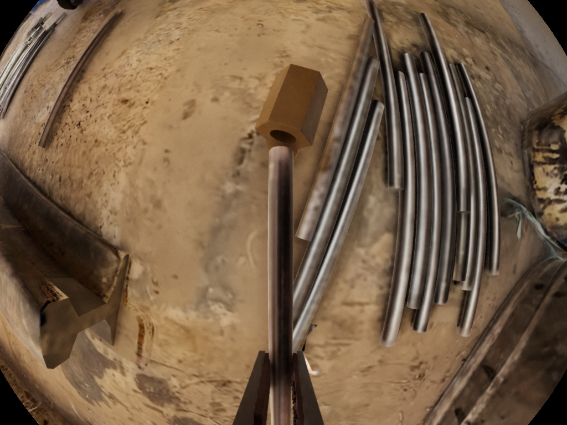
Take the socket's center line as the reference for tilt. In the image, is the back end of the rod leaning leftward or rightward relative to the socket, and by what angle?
Rightward, 17°
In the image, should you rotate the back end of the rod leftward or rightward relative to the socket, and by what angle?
Leftward, 17°
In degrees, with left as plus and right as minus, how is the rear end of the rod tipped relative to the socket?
-17°
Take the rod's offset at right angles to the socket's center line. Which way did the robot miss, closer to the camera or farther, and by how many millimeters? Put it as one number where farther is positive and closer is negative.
+9.1 mm
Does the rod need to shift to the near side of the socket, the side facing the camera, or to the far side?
near
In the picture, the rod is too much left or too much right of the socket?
Too much right
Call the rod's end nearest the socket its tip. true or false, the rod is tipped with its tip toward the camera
false
